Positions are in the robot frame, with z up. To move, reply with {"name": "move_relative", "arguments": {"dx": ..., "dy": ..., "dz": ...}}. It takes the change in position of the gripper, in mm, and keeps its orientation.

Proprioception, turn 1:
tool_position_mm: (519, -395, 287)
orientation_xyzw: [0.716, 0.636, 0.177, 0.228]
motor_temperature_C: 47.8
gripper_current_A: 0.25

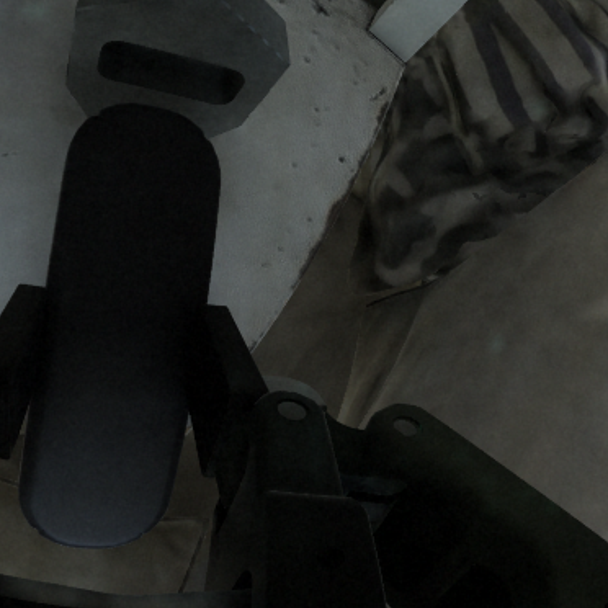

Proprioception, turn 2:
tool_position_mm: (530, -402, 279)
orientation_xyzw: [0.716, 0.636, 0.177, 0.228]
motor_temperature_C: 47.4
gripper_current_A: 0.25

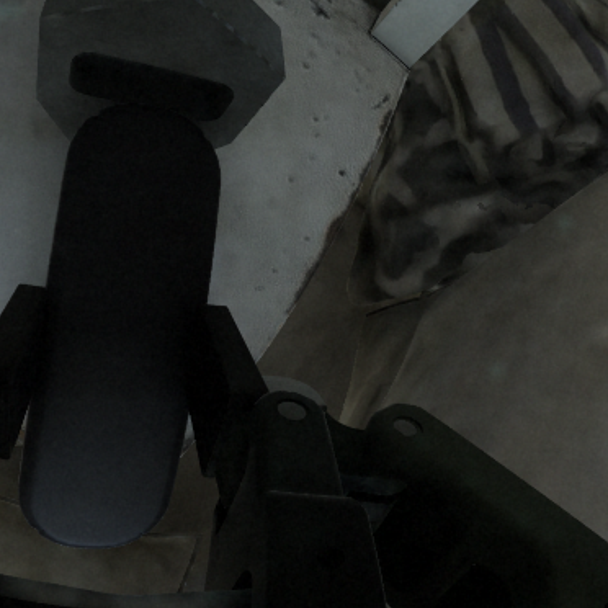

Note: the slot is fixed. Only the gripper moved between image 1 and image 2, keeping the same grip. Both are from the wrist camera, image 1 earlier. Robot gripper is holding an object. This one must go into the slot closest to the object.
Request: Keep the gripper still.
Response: {"name": "move_relative", "arguments": {"dx": 0, "dy": 0, "dz": 0}}
